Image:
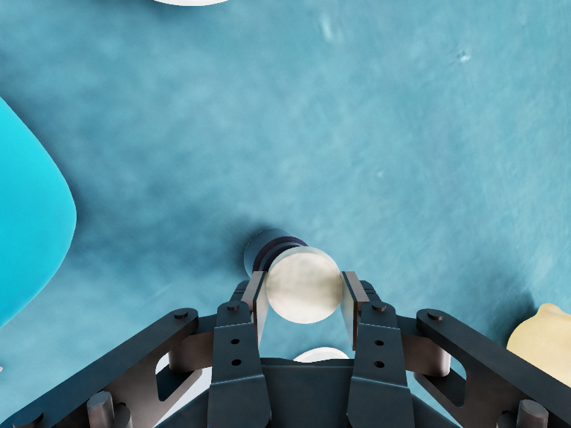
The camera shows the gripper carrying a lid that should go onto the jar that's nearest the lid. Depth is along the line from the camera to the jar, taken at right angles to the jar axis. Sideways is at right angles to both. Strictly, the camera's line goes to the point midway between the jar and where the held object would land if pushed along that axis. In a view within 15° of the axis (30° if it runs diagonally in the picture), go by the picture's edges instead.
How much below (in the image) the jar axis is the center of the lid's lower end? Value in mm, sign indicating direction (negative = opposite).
-2.5
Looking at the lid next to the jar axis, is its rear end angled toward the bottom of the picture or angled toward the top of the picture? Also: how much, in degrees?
Down, 19 deg
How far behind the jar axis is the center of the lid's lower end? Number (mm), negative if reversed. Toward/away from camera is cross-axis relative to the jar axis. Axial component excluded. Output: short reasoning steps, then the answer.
Leading end at (303, 280), jar at (291, 275)
Gap along the axis ≈ 9.8 mm
Pushed straight on, it lands at (296, 273)
Its miss has a component of 3.0 px away from the viewer
Scale that way ≈ 1.49 px/mm
Offset = 3.0 / 1.49 = 2.0 mm
=> 2.0
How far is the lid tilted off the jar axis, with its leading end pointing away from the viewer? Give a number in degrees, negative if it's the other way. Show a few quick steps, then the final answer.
Leading end at (303, 280)
10 mm back along its center line: (303, 289)
If it were straight, that would be at (312, 288)
The difference has a component of 4.2 px toward the viewer
At about 1.62 px/mm, that's 4.2 / 1.62 = 2.6 mm
Its rear end leans asin(2.6 / 10) = 15° that way, so its leading end points away from the viewer
=> 15
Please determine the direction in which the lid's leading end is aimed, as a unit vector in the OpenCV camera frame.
[0.05, -0.23, 0.97]
